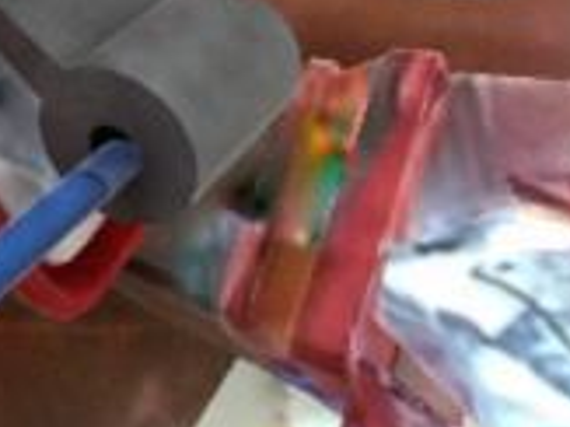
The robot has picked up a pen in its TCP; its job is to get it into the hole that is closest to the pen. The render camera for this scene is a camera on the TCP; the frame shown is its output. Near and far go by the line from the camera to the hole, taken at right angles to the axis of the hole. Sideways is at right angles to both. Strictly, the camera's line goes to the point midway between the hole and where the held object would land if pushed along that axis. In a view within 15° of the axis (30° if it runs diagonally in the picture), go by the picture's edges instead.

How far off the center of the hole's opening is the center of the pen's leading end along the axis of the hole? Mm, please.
0.4 mm
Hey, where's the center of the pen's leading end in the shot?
(129, 151)
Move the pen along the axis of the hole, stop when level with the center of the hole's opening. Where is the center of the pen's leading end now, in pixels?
(130, 150)
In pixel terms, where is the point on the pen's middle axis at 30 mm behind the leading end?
(38, 230)
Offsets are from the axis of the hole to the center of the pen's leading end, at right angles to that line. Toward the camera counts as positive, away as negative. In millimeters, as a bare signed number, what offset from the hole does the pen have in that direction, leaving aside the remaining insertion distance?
3.1
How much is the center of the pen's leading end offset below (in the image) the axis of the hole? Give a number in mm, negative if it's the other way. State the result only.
2.6
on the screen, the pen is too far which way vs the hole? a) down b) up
a
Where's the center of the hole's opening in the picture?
(112, 148)
